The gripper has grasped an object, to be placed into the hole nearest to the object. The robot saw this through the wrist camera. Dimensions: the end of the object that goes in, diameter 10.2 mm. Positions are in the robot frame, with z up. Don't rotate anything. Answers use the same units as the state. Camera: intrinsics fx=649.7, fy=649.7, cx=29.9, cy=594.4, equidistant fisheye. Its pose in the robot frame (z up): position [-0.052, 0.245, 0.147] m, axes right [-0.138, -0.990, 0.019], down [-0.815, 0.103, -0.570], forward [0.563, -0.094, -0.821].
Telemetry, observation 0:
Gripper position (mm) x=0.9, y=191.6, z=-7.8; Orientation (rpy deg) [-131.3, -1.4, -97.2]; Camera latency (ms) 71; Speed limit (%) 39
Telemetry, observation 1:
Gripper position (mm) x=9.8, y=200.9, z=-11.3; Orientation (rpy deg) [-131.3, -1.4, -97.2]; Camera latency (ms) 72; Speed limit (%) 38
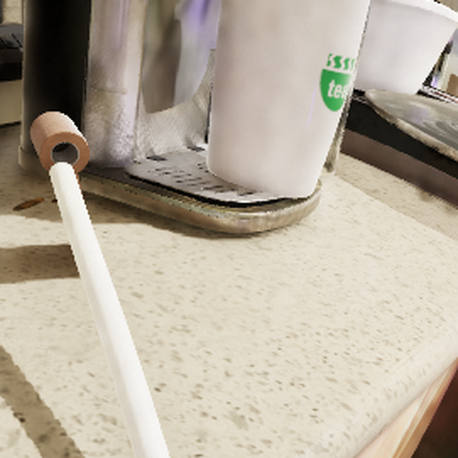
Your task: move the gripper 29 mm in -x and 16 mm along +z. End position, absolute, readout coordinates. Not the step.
x=-19.2, y=200.9, z=4.7

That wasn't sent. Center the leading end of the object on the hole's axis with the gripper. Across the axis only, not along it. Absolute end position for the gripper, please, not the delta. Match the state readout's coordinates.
x=9.7, y=197.9, z=-7.0

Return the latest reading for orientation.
[-131.3, -1.4, -97.2]
